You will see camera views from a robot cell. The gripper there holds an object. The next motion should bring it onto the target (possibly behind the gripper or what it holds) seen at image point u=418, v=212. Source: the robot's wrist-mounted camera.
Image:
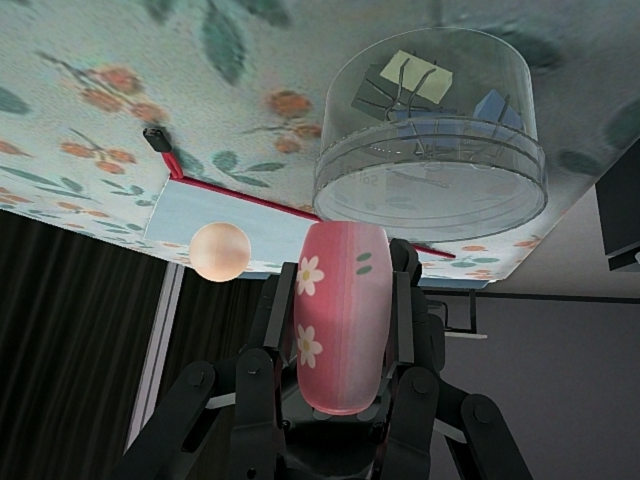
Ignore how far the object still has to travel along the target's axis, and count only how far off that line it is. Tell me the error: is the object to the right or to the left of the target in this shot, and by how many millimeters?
To the left, 30 millimeters
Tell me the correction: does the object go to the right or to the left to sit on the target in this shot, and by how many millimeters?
To the right, 30 millimeters
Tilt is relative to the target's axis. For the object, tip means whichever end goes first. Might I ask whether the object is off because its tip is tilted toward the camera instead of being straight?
Yes
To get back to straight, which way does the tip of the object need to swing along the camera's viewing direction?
Away from the camera
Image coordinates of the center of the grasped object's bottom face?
(346, 230)
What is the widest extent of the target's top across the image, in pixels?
238
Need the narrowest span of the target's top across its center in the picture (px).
84
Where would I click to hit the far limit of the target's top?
(409, 242)
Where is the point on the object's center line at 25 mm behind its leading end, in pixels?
(343, 288)
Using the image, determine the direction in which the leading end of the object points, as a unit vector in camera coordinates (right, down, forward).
[0.07, -0.98, 0.19]
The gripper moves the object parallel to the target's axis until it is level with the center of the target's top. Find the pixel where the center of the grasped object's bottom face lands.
(348, 208)
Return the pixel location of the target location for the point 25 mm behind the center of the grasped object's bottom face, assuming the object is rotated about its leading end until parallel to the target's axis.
(342, 287)
